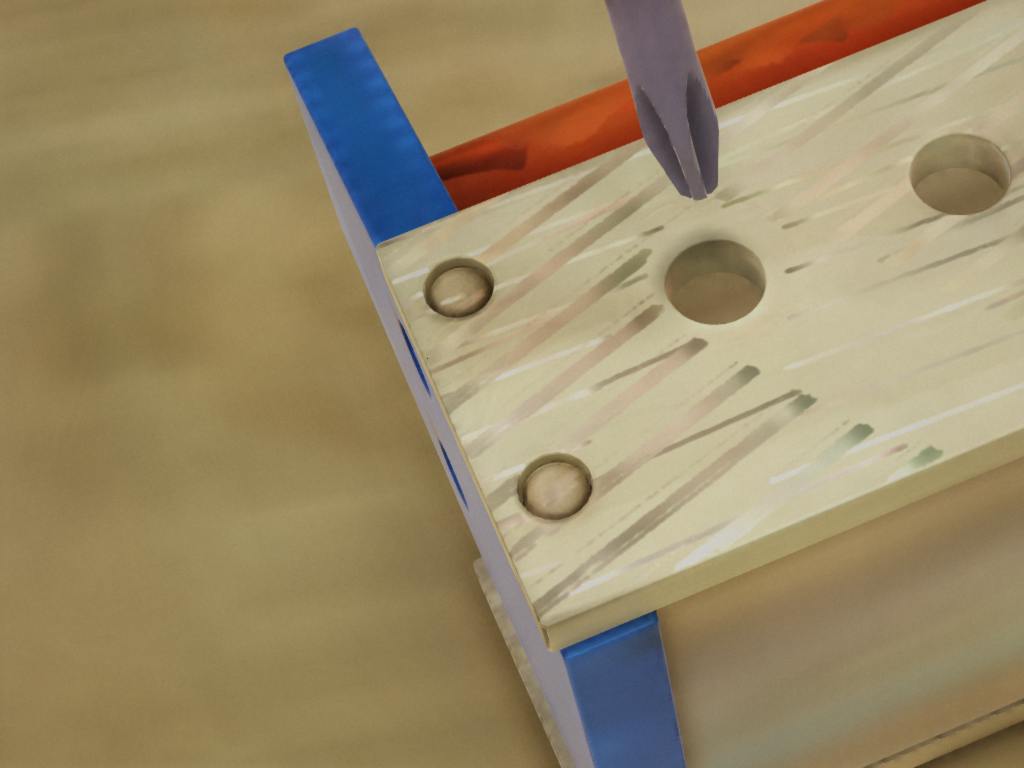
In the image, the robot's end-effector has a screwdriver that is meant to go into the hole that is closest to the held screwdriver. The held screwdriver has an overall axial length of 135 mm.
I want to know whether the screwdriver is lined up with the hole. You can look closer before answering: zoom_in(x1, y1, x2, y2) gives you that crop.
zoom_in(490, 0, 980, 490)
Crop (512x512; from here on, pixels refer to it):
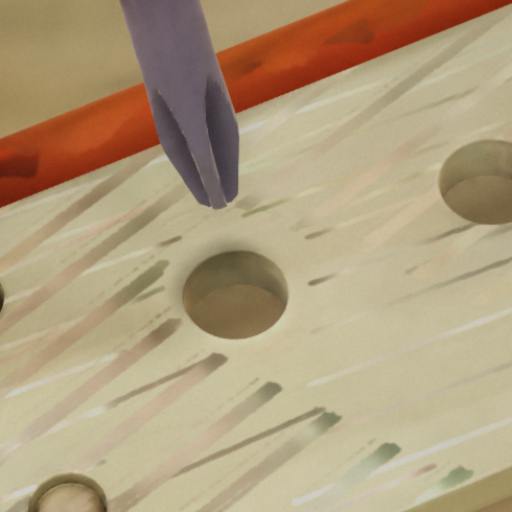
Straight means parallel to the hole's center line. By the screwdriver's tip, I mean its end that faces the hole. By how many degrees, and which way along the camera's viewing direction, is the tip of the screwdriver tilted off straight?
14° toward the camera
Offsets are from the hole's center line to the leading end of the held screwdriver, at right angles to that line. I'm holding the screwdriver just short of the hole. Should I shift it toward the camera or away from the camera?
I should shift it away from the camera.
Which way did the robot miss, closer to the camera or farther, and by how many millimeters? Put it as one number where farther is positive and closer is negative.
-2.5 mm
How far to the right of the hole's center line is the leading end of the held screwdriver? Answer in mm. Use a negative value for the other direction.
-0.8
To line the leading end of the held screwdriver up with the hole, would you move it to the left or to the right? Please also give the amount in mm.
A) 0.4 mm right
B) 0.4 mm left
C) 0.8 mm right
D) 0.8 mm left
C
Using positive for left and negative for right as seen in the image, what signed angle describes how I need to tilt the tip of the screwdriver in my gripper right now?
8°
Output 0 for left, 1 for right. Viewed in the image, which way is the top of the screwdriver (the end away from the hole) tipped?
0
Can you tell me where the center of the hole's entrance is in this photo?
(235, 294)
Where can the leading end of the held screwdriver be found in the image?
(219, 200)
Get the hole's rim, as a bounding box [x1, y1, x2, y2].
[183, 250, 288, 338]
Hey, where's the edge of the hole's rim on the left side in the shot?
(183, 300)
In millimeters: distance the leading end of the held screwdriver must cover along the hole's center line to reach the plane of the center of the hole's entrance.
27.2 mm
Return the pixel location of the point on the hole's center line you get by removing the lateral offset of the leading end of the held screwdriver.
(223, 183)
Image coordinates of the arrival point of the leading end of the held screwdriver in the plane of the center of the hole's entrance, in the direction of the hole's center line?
(231, 309)
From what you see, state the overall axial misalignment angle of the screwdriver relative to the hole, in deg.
16
